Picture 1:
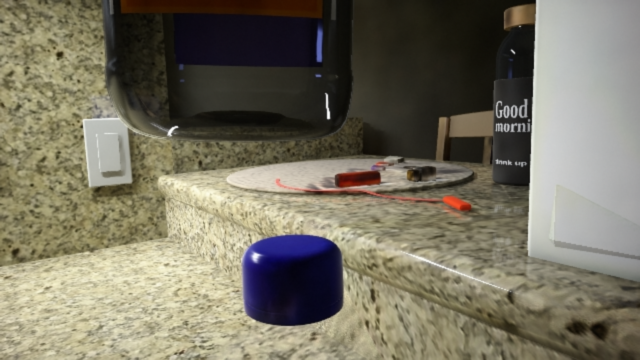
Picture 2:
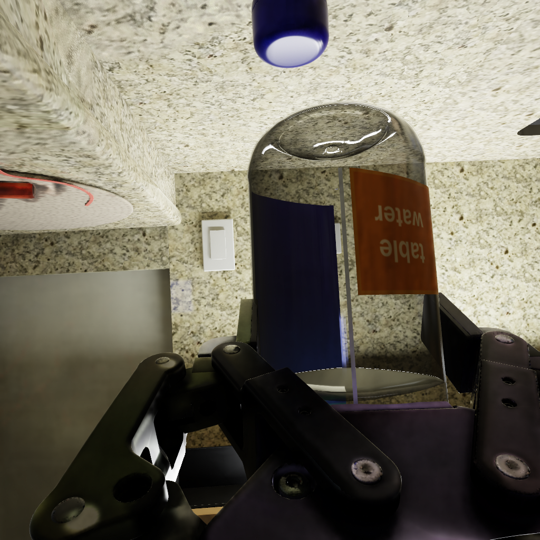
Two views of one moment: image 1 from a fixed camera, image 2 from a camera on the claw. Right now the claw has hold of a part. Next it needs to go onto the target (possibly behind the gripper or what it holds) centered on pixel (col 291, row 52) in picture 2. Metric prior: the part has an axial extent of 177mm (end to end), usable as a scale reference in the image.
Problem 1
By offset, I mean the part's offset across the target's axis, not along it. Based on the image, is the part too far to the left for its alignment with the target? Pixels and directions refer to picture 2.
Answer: No
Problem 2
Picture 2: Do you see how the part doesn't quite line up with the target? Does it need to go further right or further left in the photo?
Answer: It needs to go further left.
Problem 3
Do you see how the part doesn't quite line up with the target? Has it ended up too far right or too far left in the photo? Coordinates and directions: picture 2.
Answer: It's ended up too far right.
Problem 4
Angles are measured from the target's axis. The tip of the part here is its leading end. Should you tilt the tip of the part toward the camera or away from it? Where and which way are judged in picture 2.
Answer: toward
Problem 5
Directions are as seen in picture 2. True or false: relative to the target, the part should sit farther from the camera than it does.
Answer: False
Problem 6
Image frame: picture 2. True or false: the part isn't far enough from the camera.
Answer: False
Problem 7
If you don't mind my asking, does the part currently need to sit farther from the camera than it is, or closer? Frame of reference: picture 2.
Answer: closer
